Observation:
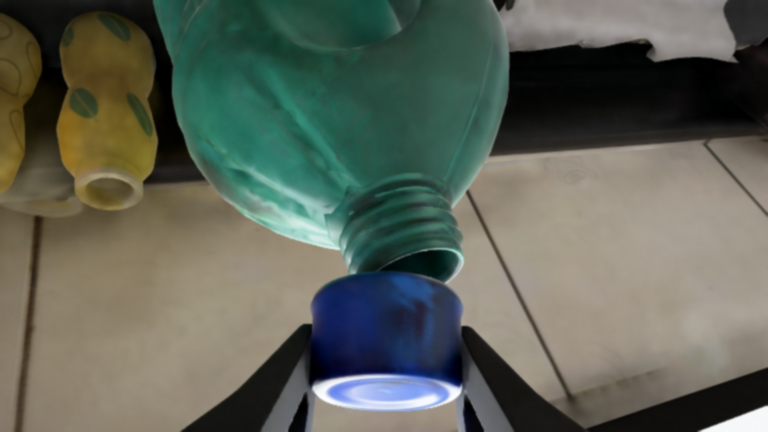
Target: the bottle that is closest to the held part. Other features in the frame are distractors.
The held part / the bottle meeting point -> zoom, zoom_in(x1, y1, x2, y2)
zoom_in(230, 112, 550, 432)
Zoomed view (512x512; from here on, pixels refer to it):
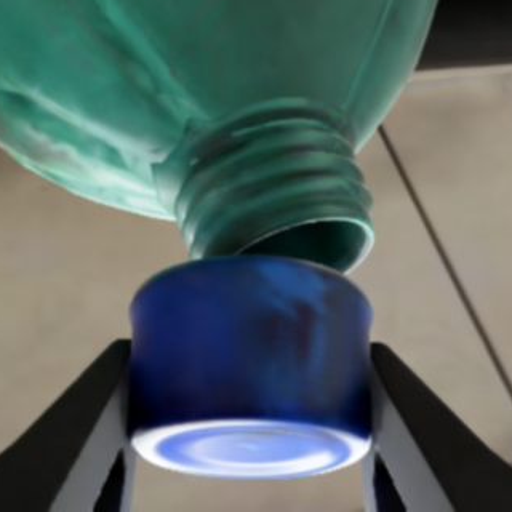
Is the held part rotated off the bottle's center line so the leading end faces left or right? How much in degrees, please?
Right, 17 degrees
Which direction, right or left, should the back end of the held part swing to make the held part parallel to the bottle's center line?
Right
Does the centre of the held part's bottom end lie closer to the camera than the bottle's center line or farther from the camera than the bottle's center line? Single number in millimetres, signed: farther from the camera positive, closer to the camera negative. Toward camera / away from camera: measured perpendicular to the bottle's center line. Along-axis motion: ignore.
-6
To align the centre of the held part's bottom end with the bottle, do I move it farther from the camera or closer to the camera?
Farther
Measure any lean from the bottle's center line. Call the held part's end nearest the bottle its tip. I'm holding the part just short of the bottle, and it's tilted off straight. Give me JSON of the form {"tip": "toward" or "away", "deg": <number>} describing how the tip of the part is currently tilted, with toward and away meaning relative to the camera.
{"tip": "away", "deg": 3}
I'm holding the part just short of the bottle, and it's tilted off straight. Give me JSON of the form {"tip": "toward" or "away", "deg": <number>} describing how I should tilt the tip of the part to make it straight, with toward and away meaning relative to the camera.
{"tip": "toward", "deg": 3}
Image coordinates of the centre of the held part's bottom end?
(251, 308)
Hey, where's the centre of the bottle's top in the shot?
(294, 264)
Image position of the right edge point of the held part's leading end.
(372, 301)
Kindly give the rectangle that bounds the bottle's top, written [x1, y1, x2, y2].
[210, 215, 376, 307]
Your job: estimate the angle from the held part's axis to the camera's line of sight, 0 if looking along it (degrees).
67 degrees
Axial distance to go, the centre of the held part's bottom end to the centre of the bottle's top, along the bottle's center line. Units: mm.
7 mm
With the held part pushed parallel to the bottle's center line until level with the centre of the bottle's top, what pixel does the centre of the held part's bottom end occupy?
(237, 268)
